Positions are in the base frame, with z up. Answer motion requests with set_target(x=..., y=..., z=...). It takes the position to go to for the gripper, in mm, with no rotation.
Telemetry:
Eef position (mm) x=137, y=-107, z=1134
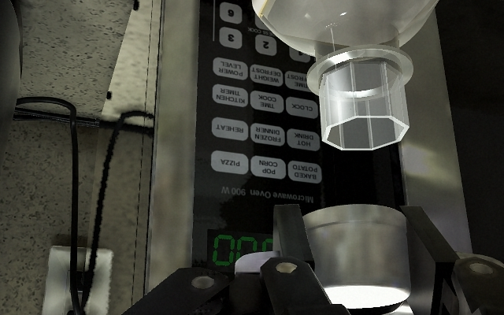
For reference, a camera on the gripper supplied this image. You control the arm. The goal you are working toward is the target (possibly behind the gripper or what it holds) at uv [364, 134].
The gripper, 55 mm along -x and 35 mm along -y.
set_target(x=82, y=-142, z=1134)
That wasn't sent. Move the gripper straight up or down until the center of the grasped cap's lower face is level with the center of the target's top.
set_target(x=137, y=-107, z=1107)
